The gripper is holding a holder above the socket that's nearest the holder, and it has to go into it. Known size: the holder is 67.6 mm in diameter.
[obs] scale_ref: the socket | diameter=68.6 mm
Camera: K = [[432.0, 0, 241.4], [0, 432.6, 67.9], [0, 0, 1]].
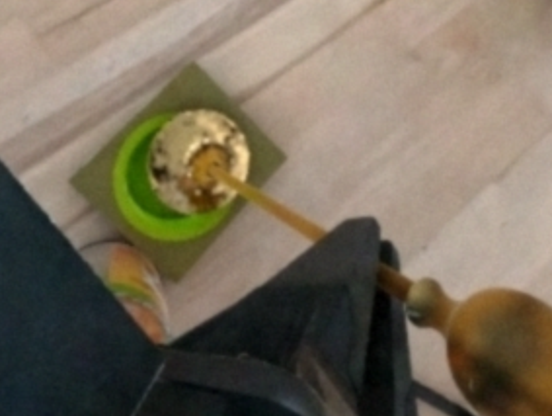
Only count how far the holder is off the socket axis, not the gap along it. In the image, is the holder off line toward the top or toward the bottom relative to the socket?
Toward the top
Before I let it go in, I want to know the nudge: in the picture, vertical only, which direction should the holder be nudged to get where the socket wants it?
Down
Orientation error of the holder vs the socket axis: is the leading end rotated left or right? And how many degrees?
left, 6°
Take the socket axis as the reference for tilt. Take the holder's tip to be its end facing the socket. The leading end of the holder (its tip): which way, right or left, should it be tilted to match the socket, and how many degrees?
Right, 6°
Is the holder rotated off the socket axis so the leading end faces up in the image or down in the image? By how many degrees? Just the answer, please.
up, 4°
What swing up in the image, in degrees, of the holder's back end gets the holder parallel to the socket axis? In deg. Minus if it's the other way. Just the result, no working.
4
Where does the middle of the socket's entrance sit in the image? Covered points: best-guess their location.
(178, 175)
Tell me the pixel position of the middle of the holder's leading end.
(198, 160)
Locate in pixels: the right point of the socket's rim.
(229, 173)
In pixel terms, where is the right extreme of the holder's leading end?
(246, 158)
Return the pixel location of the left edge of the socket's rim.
(124, 177)
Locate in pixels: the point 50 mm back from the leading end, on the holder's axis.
(223, 176)
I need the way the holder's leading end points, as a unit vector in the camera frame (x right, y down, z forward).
[-0.36, 0.03, 0.93]
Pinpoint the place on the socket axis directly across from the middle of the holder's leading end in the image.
(179, 176)
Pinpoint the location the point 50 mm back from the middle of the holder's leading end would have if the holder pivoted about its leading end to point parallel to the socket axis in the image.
(214, 170)
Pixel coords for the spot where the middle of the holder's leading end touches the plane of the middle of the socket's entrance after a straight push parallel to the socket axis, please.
(197, 160)
